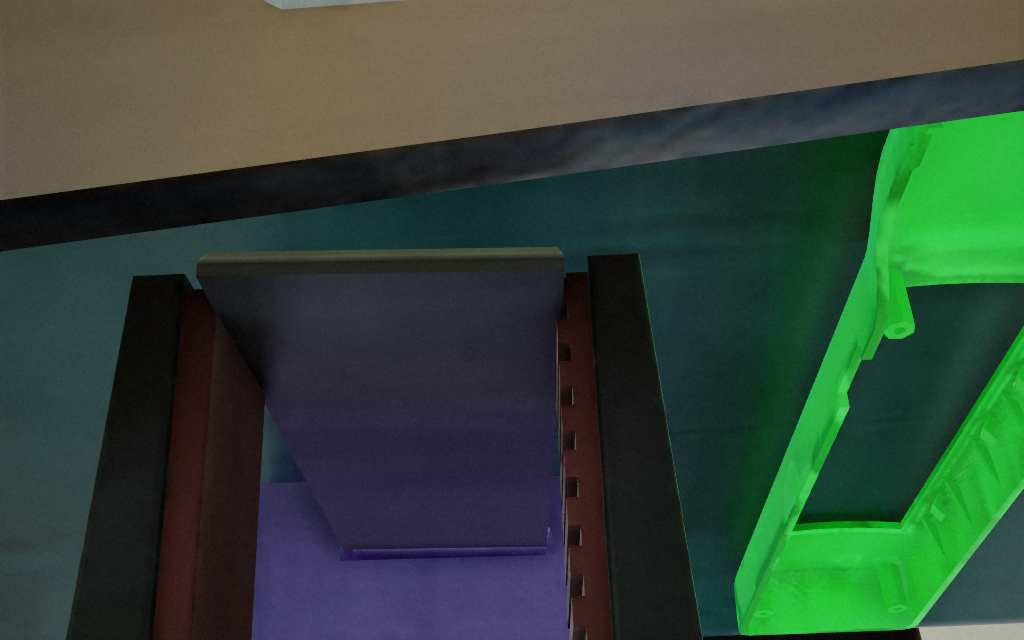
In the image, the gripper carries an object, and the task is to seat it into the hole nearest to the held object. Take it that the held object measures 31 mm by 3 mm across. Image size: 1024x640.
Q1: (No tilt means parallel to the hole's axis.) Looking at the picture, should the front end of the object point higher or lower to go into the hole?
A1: higher

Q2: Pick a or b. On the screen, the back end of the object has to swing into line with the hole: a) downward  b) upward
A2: a

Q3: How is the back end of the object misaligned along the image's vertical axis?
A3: Tilted up
